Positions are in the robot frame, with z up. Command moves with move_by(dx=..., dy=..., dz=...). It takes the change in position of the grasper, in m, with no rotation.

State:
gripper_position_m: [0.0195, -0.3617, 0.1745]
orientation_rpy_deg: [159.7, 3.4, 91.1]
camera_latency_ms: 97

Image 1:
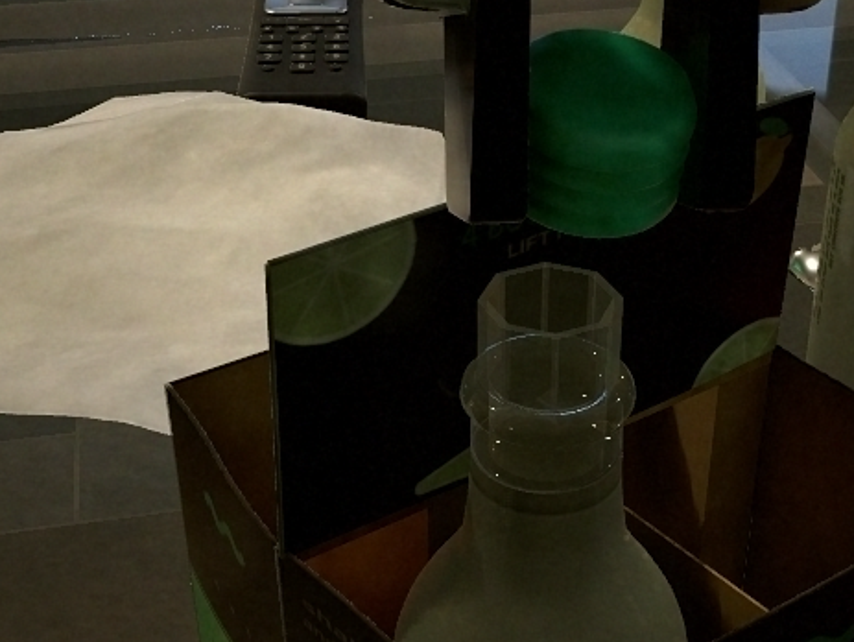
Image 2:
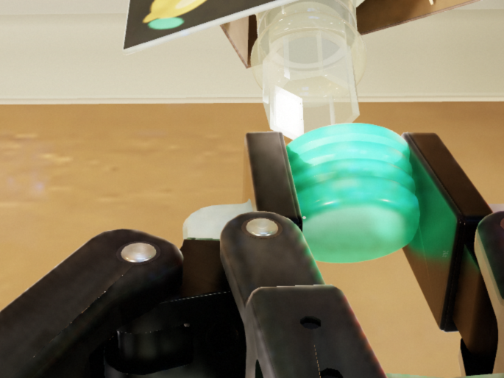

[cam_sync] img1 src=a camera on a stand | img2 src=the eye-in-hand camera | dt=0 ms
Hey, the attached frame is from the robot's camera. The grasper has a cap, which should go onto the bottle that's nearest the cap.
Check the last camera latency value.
97 ms
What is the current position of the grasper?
[0.0195, -0.3617, 0.1745]
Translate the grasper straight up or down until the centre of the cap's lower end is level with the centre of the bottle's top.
move_by(dx=0.0000, dy=0.0000, dz=-0.0173)
